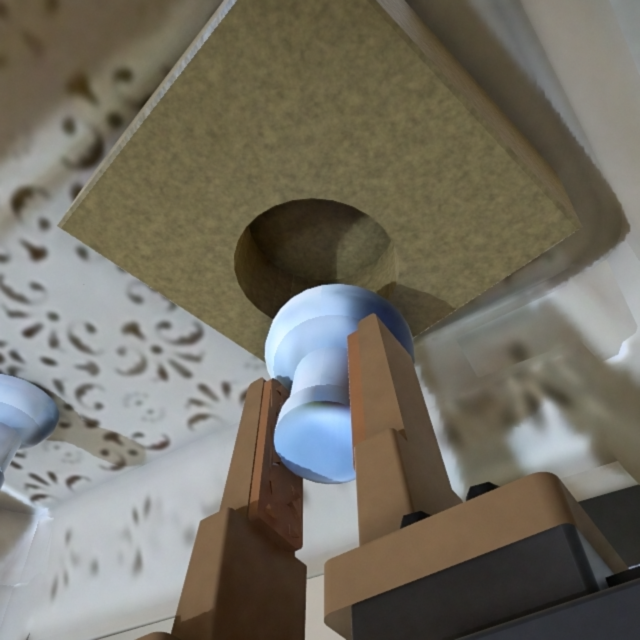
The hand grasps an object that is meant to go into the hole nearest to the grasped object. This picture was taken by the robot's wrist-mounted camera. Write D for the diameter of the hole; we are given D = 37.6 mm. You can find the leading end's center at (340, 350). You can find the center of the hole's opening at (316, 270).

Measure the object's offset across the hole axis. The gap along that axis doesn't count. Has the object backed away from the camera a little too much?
Yes
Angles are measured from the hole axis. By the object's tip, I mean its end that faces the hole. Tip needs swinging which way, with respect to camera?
Toward the camera.
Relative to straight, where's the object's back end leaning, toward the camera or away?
It's leaning toward the camera.
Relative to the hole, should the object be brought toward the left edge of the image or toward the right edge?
It should be brought toward the left edge.
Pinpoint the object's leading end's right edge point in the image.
(413, 358)
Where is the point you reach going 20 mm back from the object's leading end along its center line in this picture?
(332, 401)
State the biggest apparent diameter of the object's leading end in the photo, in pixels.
146
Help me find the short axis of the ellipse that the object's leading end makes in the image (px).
124
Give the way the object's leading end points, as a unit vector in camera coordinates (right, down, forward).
[0.10, -0.47, 0.88]
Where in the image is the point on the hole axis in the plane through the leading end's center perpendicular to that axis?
(312, 303)
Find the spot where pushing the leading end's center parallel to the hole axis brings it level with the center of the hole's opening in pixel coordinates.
(341, 316)
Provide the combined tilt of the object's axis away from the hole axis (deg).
14
